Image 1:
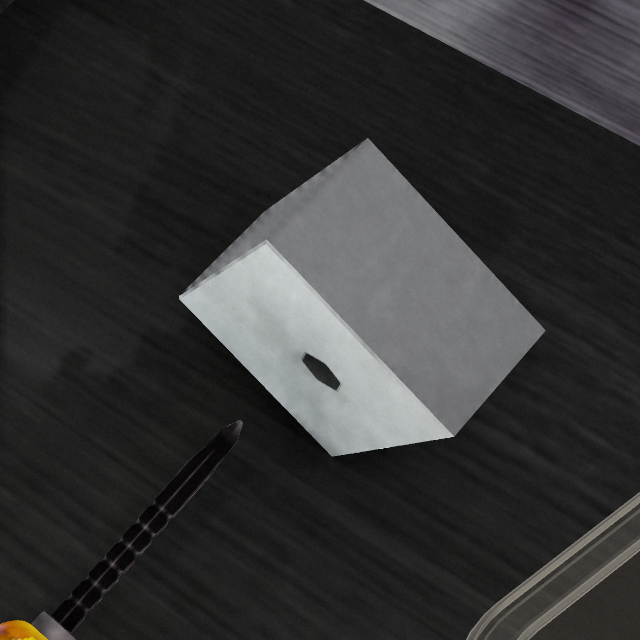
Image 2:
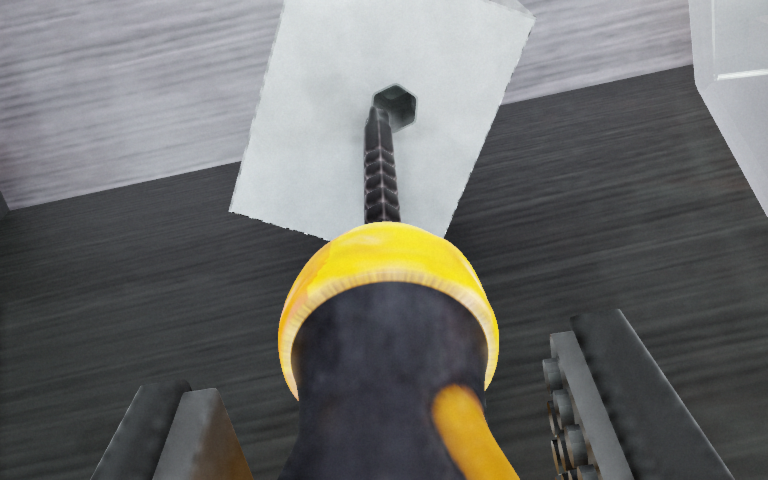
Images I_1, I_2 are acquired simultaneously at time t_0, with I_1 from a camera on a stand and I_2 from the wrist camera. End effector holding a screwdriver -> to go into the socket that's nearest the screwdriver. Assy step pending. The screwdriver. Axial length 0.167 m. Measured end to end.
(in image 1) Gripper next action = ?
Tilt the screwdriver's tail end 4 deg toward the camera, pivoting on its leading end. Shift the screwdriver 5.4 mm right and 5.7 mm away from the camera. Then guide it straight in.
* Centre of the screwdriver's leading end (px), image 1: [241, 421]
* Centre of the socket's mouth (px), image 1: [321, 371]
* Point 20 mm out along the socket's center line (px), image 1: [262, 434]
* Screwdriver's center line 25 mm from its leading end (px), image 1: [163, 508]
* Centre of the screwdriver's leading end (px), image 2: [376, 110]
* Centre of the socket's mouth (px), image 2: [394, 108]
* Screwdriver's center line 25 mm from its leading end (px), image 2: [379, 159]
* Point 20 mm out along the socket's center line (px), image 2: [396, 135]
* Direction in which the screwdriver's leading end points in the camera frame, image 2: [-0.03, -0.52, 0.86]
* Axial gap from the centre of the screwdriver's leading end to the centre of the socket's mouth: 22.6 mm
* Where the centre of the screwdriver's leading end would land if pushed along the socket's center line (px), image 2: [376, 82]
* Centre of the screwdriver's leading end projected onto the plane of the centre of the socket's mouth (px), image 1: [309, 349]
